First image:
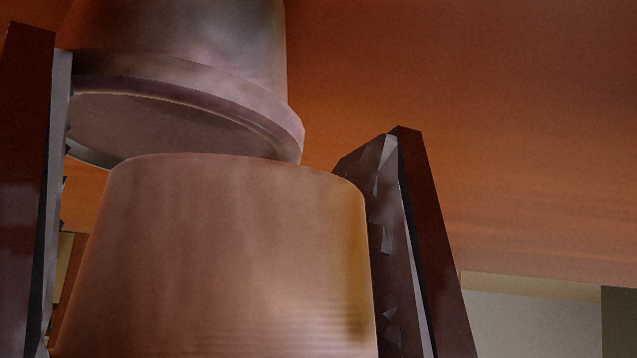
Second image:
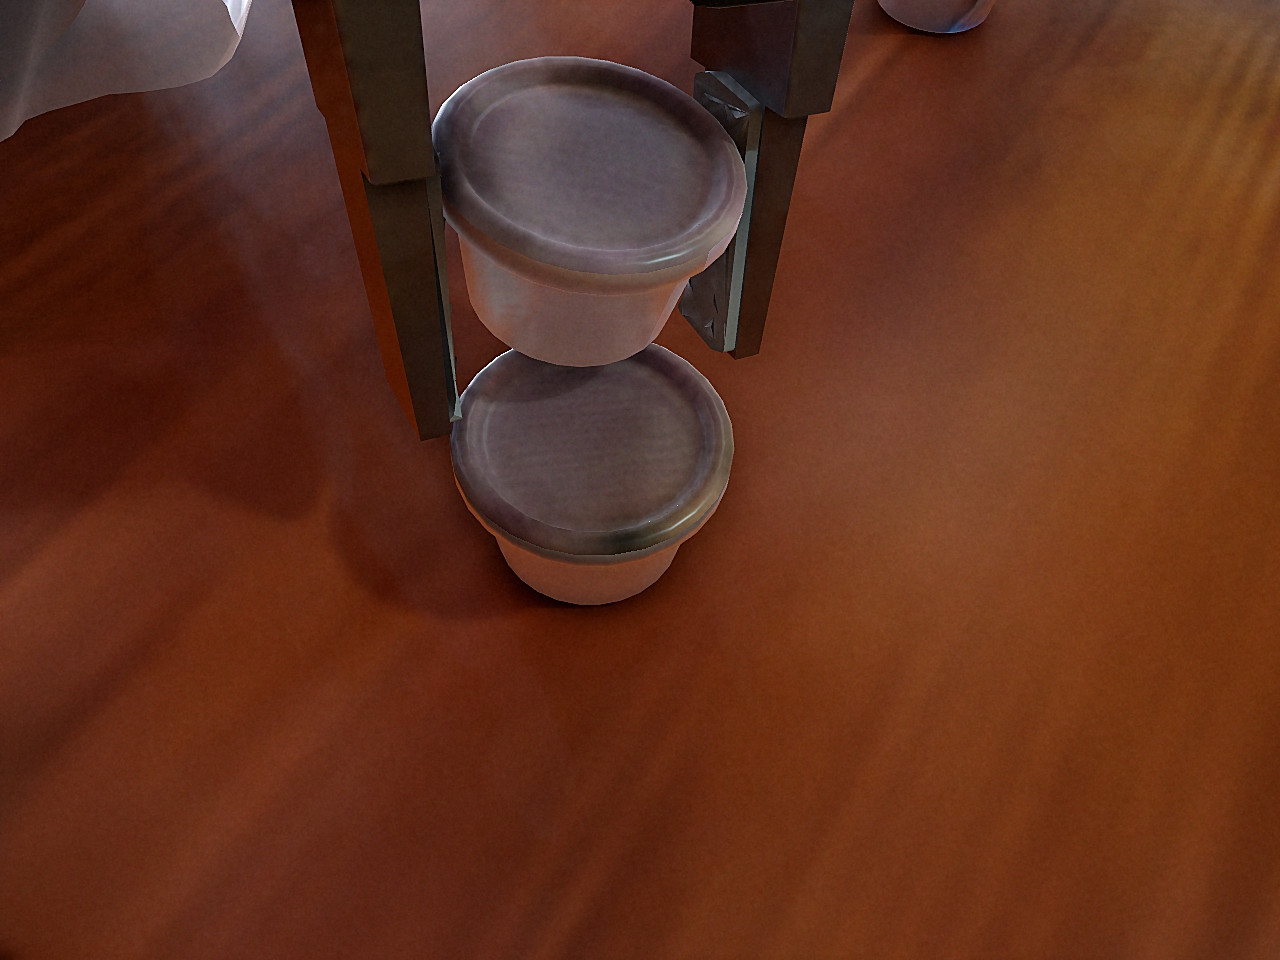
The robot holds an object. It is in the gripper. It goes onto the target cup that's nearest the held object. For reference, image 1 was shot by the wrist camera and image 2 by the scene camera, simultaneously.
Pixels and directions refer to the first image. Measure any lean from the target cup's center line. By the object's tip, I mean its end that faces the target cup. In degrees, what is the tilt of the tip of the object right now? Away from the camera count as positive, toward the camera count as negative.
-5.8°
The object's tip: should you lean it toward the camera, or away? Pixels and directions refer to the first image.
away
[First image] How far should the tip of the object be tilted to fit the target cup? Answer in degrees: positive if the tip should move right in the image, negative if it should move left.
+3.1°
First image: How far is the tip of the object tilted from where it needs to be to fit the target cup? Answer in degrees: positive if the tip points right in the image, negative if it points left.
-3.1°
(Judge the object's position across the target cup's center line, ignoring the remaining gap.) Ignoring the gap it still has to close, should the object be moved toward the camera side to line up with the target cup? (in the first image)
No
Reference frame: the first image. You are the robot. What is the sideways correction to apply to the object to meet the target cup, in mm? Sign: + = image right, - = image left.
-11 mm
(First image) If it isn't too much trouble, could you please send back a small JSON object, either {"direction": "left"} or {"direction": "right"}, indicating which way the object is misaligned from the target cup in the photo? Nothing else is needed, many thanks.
{"direction": "right"}
